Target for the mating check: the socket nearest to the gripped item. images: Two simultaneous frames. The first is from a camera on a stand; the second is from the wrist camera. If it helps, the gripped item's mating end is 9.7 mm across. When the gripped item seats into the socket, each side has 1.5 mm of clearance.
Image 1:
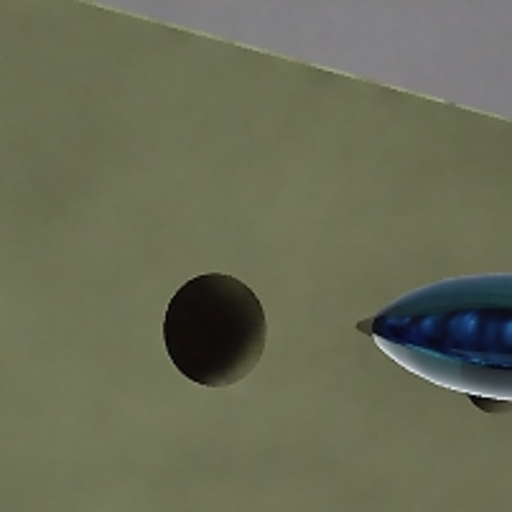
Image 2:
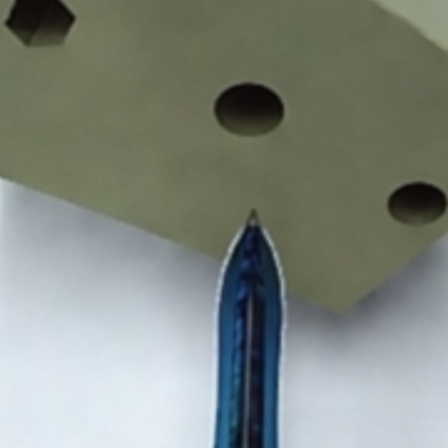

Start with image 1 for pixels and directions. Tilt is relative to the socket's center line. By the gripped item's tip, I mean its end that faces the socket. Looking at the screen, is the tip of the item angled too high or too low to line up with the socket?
Too high
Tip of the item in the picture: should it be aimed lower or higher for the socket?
lower
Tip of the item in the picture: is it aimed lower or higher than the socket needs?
higher
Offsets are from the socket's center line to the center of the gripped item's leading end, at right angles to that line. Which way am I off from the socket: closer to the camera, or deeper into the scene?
Deeper into the scene.
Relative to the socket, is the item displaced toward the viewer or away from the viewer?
Away from the viewer
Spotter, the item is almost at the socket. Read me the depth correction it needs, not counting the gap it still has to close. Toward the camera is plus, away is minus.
+1.5 mm
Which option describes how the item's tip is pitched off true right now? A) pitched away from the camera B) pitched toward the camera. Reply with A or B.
B
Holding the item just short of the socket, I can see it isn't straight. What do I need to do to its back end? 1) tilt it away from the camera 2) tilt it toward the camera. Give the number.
2
